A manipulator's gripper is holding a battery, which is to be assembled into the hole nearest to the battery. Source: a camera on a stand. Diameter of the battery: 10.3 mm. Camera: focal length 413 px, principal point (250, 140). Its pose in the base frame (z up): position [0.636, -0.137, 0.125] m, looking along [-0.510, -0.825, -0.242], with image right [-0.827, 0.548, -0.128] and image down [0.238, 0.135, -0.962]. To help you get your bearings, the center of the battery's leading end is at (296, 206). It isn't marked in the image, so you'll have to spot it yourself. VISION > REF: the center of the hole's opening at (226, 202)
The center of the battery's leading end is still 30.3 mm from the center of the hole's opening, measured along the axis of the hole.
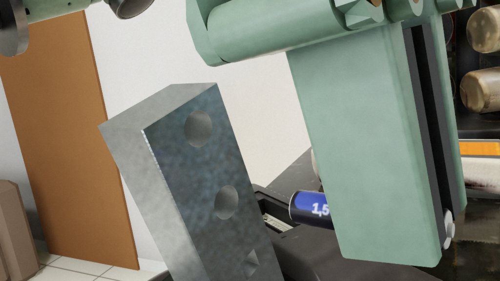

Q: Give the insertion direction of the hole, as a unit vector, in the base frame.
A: [0.27, -0.96, 0.00]

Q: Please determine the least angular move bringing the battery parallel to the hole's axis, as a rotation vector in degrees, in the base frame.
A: [-1, 0, -4]

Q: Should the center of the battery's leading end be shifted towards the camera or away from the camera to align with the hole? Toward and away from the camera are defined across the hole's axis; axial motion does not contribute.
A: away

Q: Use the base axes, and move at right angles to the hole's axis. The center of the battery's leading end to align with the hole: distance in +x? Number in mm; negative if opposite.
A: 0.4

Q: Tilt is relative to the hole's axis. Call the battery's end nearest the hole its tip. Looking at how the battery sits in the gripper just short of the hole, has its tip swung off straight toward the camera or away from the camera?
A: Its tip has swung 3° toward the camera.

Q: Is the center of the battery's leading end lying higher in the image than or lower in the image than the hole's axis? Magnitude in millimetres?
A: higher, 3.6 mm

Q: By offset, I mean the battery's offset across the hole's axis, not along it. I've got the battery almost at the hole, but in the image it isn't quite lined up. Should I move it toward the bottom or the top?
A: bottom

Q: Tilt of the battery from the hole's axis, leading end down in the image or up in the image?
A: down

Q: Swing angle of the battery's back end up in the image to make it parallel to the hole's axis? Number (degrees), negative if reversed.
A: -2

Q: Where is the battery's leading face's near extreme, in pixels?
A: (287, 204)

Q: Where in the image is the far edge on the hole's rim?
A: (237, 204)

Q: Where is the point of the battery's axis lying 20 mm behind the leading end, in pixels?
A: (357, 215)

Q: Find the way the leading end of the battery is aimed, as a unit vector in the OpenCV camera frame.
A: [-0.79, -0.04, 0.61]

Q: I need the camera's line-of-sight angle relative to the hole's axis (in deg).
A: 47°

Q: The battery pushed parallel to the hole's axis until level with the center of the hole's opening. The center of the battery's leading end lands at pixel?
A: (225, 191)

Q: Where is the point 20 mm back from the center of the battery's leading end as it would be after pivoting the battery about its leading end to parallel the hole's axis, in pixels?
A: (355, 218)
